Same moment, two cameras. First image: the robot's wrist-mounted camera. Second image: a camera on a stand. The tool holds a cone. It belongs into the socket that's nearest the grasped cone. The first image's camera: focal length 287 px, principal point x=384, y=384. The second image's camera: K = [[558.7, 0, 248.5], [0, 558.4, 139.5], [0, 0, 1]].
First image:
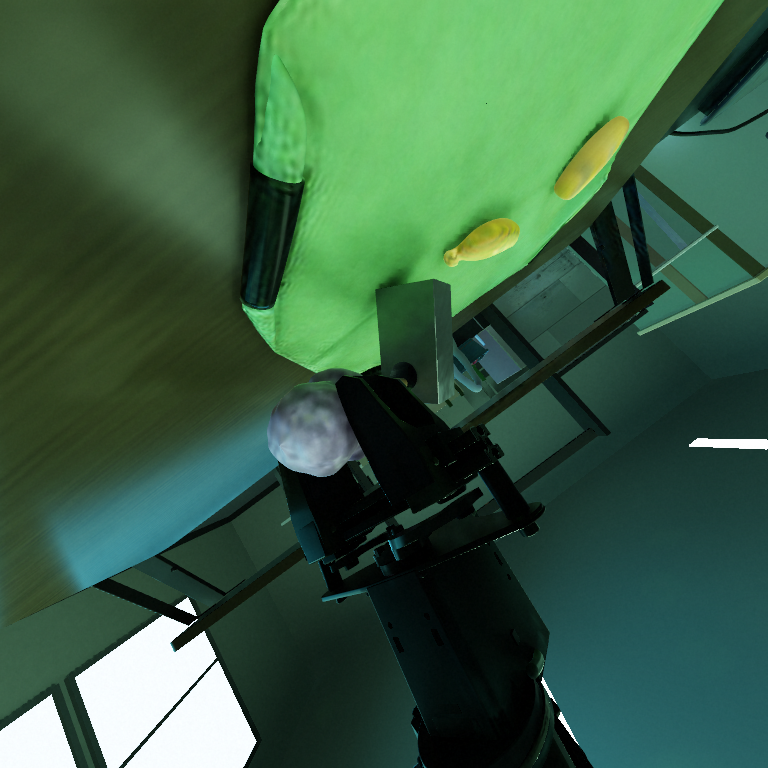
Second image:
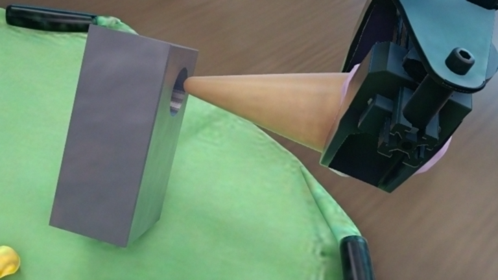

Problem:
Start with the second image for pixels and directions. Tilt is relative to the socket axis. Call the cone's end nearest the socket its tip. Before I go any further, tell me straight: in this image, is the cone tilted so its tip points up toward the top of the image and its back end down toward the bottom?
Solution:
No
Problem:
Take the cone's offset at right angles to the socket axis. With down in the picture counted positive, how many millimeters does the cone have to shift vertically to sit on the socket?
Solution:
3 mm
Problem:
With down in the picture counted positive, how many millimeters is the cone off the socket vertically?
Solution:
-3 mm
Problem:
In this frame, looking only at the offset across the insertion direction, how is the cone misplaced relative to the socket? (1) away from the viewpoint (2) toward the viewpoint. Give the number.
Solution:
2
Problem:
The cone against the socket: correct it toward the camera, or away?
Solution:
away
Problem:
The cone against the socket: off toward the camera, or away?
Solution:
toward the camera
